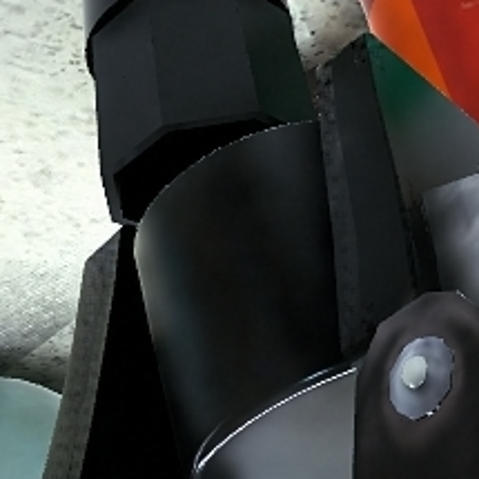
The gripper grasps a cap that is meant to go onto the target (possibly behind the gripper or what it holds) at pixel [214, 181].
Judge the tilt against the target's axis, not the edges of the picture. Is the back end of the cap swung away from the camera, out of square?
No
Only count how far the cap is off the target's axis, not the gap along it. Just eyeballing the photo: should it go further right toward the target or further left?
It should go further left.
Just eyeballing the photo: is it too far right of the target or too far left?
It's too far right.
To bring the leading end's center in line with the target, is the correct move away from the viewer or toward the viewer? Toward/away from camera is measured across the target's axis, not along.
away
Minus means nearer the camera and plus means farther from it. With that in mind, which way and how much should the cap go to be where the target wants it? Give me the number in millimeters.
+4.1 mm
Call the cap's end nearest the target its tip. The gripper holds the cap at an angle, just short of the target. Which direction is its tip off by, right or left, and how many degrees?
Left, 5 degrees
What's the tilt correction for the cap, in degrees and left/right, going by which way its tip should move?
5° right
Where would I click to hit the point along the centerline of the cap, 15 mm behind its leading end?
(317, 336)
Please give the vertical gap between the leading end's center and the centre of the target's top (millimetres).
8.7
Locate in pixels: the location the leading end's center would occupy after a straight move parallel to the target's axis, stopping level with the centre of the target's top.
(265, 152)
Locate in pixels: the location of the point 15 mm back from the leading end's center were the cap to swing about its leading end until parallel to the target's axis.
(305, 341)
